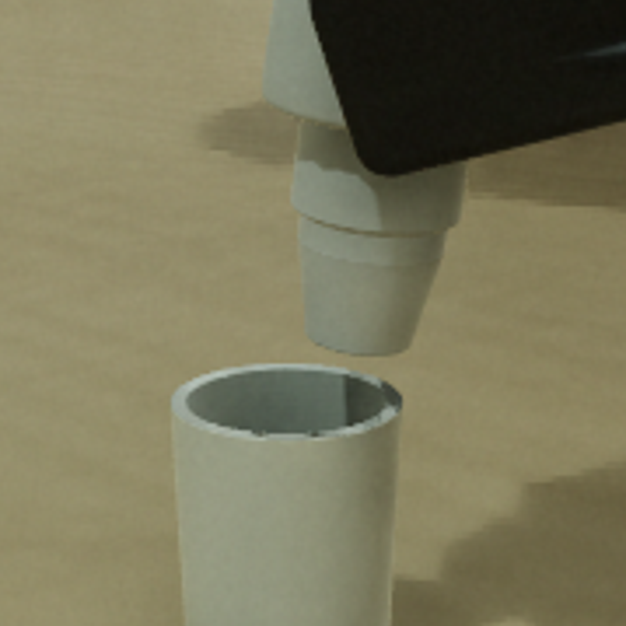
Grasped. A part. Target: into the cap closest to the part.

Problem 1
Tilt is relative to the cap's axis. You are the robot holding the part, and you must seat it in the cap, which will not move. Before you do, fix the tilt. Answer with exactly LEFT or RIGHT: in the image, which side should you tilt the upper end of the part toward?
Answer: LEFT
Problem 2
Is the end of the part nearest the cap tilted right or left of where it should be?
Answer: left
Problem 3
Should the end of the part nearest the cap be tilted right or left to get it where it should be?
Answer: right
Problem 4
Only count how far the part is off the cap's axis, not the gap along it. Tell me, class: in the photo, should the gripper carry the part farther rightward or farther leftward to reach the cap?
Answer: It should carry it farther leftward.
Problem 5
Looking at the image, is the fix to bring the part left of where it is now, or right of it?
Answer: The fix is to bring it left.
